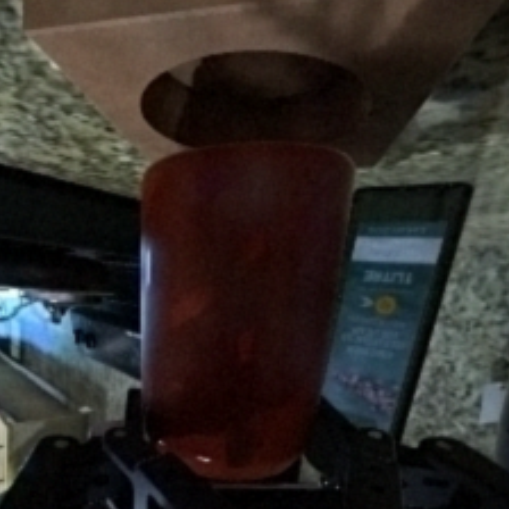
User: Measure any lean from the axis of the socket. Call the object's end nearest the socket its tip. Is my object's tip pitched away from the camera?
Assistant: No.
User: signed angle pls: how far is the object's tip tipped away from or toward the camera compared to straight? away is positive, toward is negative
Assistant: -4°
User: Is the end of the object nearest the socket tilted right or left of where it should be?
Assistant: left
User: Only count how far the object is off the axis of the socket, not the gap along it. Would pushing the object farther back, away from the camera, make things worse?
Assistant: Yes
